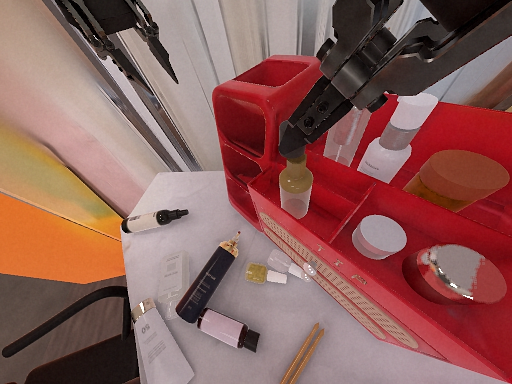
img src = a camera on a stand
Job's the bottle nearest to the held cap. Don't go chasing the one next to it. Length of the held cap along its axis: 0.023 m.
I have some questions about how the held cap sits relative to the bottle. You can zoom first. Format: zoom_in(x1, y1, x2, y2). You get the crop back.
zoom_in(240, 90, 340, 190)
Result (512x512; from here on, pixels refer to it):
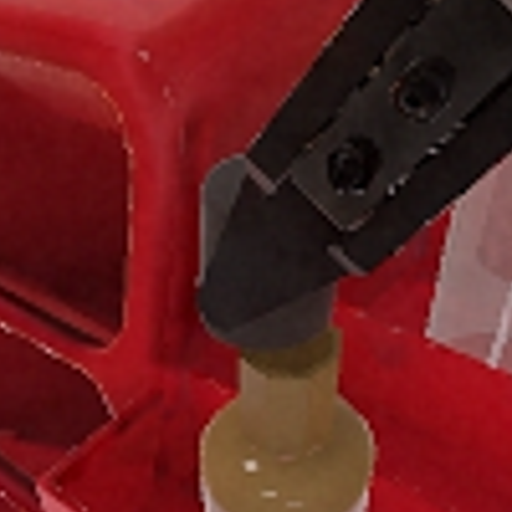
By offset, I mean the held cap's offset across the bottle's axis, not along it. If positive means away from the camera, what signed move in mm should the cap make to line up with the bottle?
-3 mm
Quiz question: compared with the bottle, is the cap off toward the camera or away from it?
Away from it
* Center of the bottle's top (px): (290, 344)
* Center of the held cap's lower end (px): (264, 312)
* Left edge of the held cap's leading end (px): (198, 310)
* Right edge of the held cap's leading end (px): (332, 313)
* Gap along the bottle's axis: 4 mm
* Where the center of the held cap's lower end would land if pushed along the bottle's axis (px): (264, 333)
